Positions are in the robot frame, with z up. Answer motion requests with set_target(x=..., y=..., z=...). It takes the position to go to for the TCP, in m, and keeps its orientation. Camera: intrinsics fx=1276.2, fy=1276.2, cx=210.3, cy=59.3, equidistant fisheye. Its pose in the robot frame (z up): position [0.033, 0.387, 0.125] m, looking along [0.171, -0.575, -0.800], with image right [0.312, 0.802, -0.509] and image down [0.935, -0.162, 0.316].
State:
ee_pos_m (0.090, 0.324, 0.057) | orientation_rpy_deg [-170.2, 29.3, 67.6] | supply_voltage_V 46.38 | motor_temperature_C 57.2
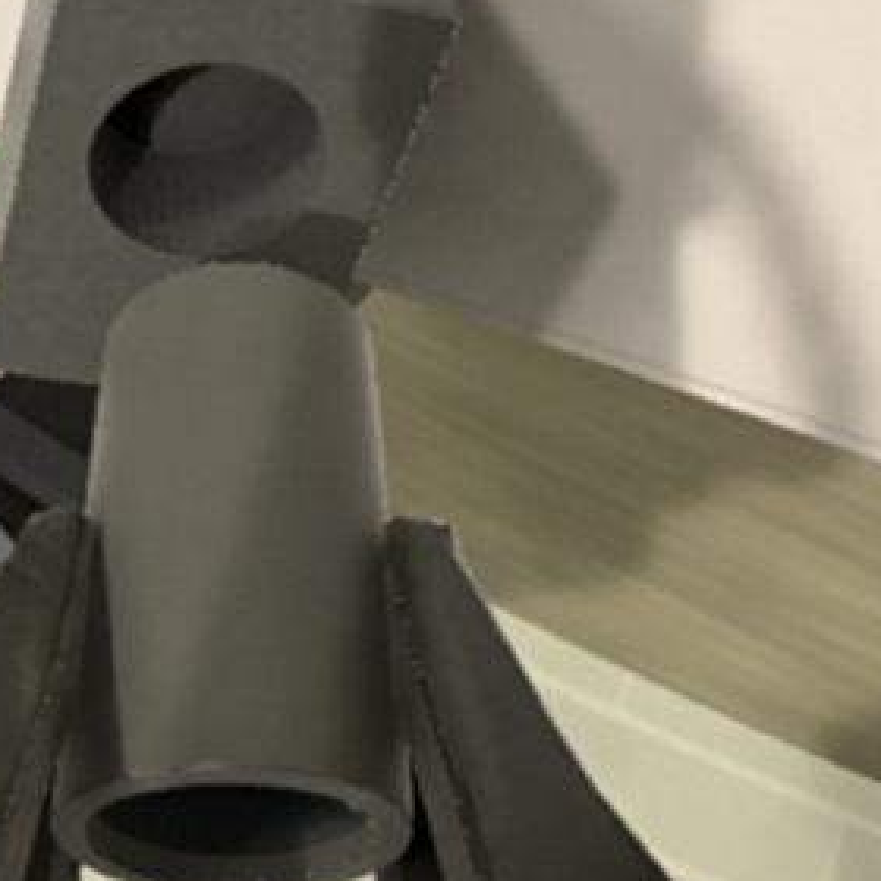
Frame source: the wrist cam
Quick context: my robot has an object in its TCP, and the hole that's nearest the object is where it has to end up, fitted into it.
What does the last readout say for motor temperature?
57.2 C
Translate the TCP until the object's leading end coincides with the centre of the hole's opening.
set_target(x=0.077, y=0.311, z=0.034)
